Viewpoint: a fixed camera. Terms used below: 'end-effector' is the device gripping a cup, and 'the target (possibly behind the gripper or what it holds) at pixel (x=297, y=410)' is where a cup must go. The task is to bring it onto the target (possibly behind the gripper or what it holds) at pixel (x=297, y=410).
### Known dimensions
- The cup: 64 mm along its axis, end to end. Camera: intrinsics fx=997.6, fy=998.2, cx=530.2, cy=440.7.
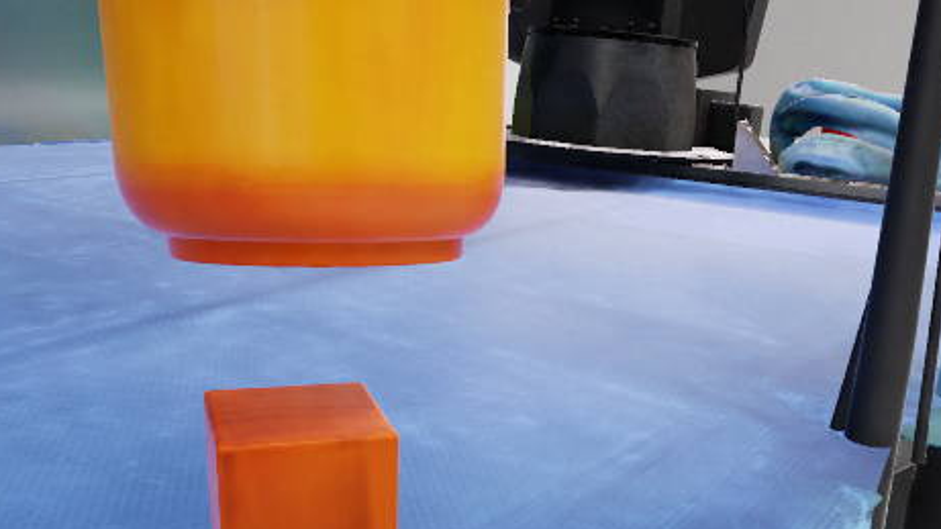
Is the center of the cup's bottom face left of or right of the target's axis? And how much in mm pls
right, 3.6 mm
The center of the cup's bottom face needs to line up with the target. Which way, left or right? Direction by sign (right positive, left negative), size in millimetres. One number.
-3.6
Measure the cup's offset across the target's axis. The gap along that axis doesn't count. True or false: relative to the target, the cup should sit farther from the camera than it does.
True
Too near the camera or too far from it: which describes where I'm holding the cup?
Too near the camera.
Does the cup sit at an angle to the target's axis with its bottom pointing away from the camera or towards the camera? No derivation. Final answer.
towards
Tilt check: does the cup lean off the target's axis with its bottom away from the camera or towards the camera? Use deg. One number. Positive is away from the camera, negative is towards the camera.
-8
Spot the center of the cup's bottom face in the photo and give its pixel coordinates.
(319, 256)
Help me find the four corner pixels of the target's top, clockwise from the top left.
(201, 388), (364, 379), (402, 433), (214, 447)
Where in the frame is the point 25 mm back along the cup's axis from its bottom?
(312, 58)
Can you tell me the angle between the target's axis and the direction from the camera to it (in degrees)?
70 degrees
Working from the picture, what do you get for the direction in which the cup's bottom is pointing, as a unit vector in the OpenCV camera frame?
[-0.02, 0.97, 0.24]
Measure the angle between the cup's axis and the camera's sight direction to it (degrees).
86 degrees
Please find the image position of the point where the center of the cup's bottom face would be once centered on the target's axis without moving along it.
(292, 244)
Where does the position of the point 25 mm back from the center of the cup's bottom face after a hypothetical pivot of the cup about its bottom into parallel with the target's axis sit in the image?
(316, 57)
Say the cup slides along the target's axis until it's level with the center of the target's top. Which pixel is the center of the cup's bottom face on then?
(323, 429)
